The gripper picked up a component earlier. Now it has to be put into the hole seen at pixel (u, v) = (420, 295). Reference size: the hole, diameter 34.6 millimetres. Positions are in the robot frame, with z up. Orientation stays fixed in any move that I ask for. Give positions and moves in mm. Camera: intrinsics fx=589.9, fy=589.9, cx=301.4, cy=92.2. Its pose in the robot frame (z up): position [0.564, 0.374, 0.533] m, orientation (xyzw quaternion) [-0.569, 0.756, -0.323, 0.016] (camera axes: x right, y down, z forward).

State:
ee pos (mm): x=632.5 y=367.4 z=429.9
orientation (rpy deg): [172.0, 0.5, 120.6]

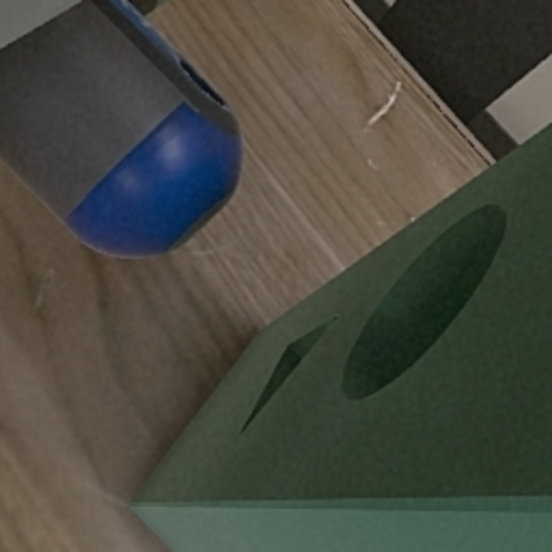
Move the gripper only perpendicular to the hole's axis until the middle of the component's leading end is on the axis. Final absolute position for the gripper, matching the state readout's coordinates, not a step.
x=634.8 y=363.5 z=452.2

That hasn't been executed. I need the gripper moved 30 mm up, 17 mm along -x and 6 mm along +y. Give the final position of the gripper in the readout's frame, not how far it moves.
x=615.5 y=373.4 z=459.9
